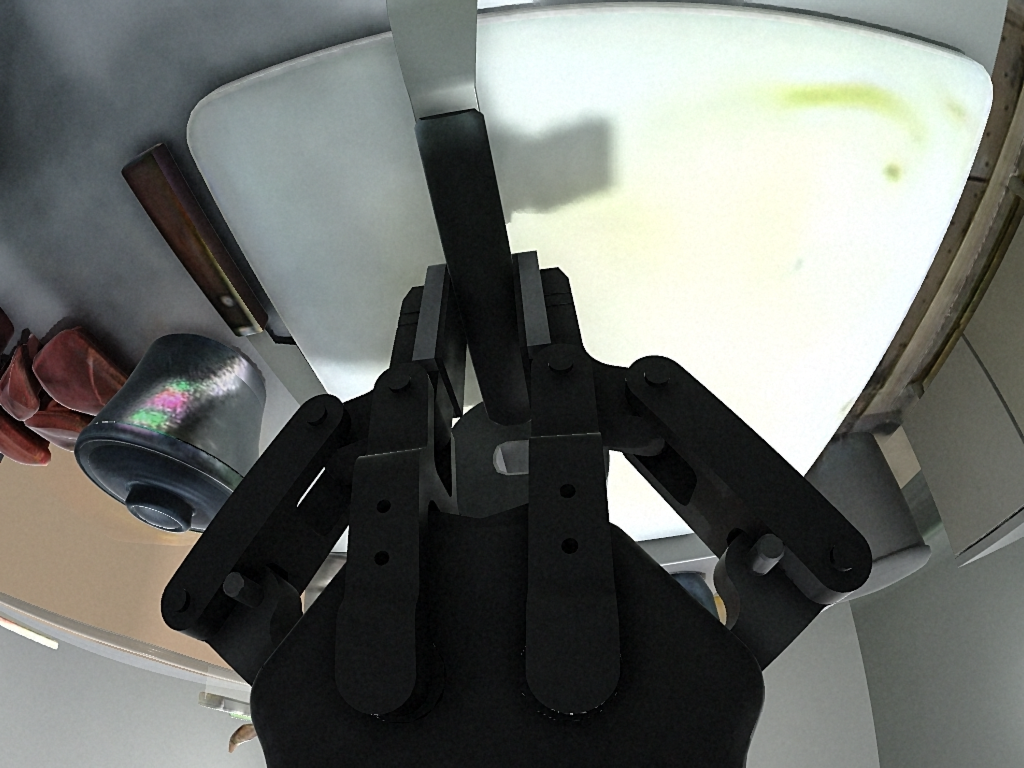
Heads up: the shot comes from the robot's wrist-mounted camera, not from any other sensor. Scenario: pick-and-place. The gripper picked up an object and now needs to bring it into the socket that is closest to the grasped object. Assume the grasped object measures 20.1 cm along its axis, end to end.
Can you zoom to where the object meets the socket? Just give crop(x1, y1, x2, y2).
crop(360, 220, 610, 470)
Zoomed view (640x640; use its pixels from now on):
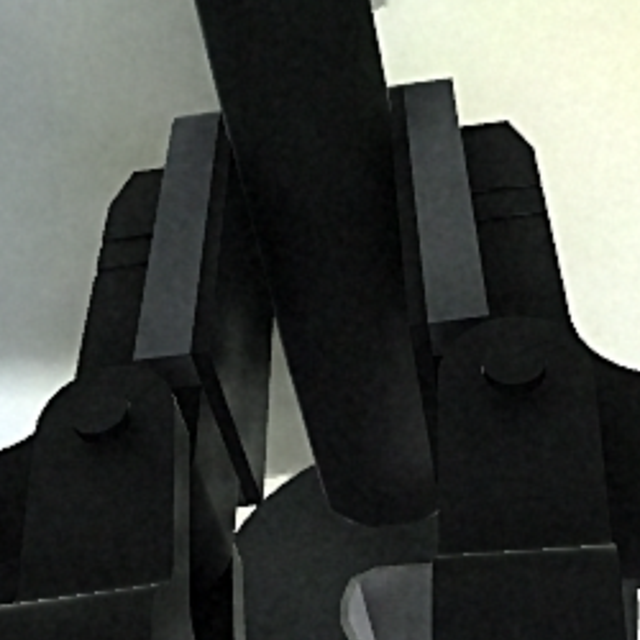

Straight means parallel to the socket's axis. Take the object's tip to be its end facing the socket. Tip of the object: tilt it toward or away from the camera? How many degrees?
Away, 4°

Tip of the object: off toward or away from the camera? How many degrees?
Toward, 4°

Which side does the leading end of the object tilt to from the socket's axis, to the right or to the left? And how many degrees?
1° right

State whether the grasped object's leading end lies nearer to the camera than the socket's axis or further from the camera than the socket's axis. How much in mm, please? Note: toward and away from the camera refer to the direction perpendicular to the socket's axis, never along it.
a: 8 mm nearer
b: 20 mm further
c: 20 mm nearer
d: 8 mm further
d

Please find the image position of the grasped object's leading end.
(394, 504)

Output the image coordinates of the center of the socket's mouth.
(417, 606)

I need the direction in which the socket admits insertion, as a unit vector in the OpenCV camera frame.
[0.12, 0.62, 0.78]

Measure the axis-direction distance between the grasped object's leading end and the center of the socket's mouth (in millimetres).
13

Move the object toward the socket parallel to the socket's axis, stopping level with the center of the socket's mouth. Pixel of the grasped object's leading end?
(404, 557)

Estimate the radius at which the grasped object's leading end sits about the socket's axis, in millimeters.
8
